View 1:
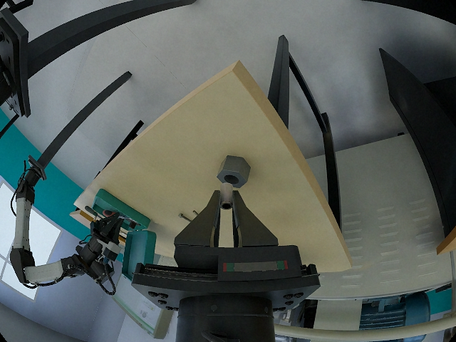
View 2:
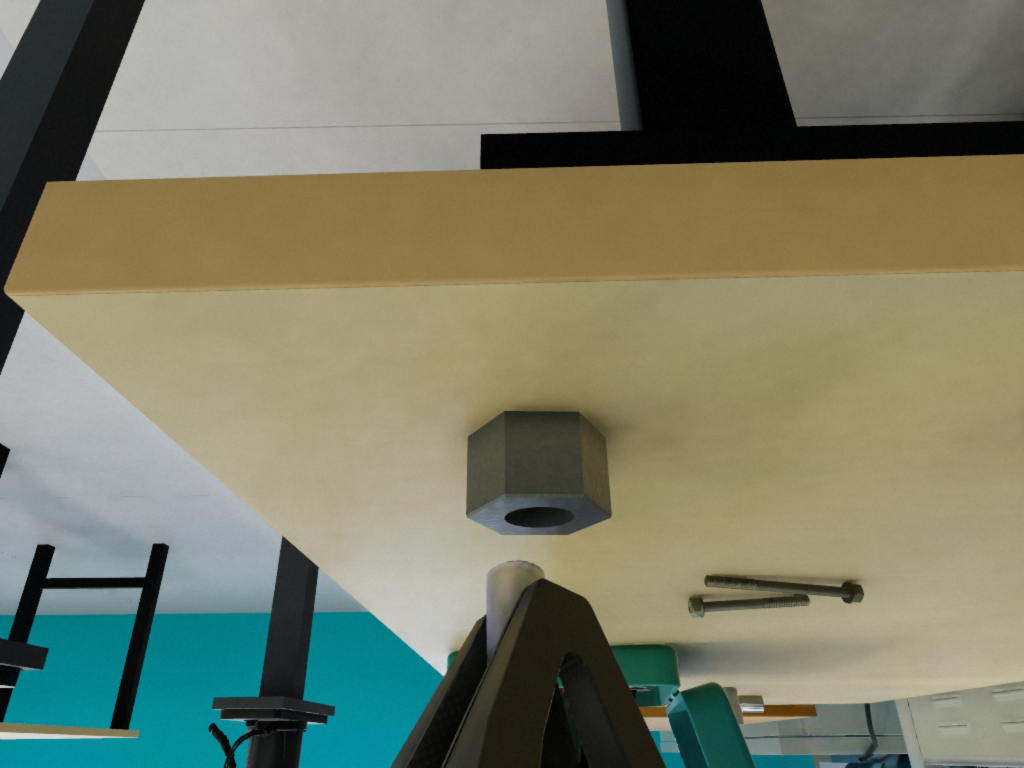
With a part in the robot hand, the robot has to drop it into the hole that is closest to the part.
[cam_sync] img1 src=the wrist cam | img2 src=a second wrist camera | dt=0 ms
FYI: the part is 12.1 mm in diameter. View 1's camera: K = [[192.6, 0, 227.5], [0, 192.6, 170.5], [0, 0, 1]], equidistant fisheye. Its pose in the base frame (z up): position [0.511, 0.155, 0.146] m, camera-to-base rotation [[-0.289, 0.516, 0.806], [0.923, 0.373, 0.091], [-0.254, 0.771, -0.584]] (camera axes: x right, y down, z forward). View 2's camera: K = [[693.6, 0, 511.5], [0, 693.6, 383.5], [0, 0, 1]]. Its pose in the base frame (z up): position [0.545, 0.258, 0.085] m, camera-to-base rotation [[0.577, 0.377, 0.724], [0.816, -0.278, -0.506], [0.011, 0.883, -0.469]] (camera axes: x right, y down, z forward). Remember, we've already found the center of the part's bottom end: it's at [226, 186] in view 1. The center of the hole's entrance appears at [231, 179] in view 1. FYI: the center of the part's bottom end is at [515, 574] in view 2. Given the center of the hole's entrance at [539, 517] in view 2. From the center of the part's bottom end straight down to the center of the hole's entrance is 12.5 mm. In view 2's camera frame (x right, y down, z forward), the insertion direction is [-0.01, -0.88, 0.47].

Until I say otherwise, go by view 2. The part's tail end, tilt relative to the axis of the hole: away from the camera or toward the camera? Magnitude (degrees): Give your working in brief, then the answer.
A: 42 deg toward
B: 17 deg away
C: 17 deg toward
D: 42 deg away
If it were straight, the part would be seen about 77° from end-on
It's seen about 60° from end-on
Its tail end leans 77 - 60 = 17° toward the camera, so its leading end points away from the camera
=> C

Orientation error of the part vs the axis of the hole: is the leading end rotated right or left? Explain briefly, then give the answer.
Leading end at [515, 574]
10 mm back along its center line: [517, 620]
If it were straight, that would be at [515, 624]
The difference has a component of 1.7 px right
At about 5.05 px/mm, that's 1.7 / 5.05 = 0.3 mm
Its tail end leans asin(0.3 / 10) = 2° that way, so its leading end points left
=> Left

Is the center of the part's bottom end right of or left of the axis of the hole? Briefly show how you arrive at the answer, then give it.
Leading end at [515, 574], hole at [539, 517]
Gap along the axis ≈ 12.5 mm
Pushed straight in, it lands at [514, 515]
Its miss has a component of 24.8 px left
Scale that way ≈ 4.62 px/mm
Offset = 24.8 / 4.62 = 5.4 mm
=> Left
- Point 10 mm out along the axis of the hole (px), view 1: [228, 187]
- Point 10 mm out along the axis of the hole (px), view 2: [540, 563]
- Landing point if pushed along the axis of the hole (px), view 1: [229, 176]
